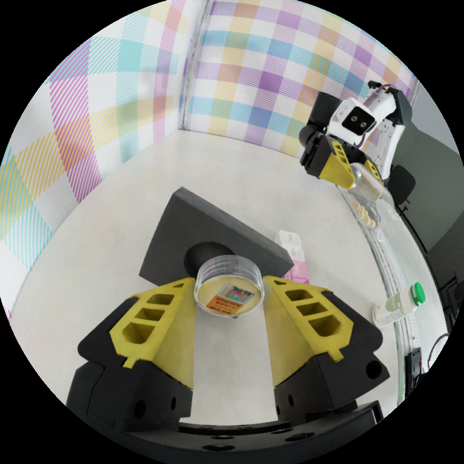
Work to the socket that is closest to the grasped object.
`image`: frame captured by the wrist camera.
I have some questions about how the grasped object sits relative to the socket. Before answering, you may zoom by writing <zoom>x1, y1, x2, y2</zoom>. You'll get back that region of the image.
<zoom>130, 160, 300, 330</zoom>
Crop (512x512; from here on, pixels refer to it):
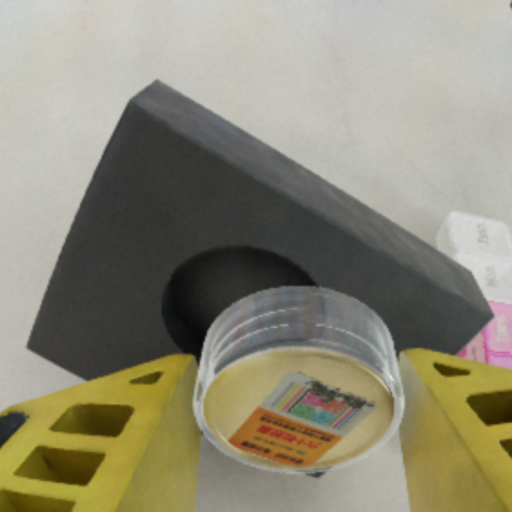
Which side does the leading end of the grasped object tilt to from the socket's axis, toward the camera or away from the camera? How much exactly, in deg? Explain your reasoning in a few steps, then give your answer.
Leading end at [298, 361]
10 mm back along its center line: [298, 398]
If it were straight, that would be at [298, 397]
The difference has a component of 1.0 px away from the camera
At about 3.57 px/mm, that's 1.0 / 3.57 = 0.3 mm
Its back end leans asin(0.3 / 10) = 2° that way, so its leading end points toward the camera
Final answer: toward, 2°
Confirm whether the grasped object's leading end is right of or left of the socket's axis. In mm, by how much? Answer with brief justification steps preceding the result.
Leading end at [298, 361], socket at [242, 317]
Gap along the axis ≈ 18.7 mm
Pushed straight in, it lands at [298, 307]
Its miss has a component of 54.7 px right
Scale that way ≈ 4.25 px/mm
Offset = 54.7 / 4.25 = 12.9 mm
Final answer: right, 12.9 mm
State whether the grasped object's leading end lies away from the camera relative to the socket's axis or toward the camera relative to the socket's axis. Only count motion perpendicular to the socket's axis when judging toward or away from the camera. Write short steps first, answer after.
Leading end at [298, 361], socket at [242, 317]
Gap along the axis ≈ 18.7 mm
Pushed straight in, it lands at [298, 307]
Its miss has a component of 15.0 px toward the camera
Scale that way ≈ 3.36 px/mm
Offset = 15.0 / 3.36 = 4.5 mm
Final answer: toward
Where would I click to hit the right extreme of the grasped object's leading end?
[391, 366]
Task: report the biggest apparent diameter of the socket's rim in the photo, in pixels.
165 px
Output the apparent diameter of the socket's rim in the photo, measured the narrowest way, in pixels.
129 px
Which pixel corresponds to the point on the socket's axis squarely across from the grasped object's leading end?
[235, 372]
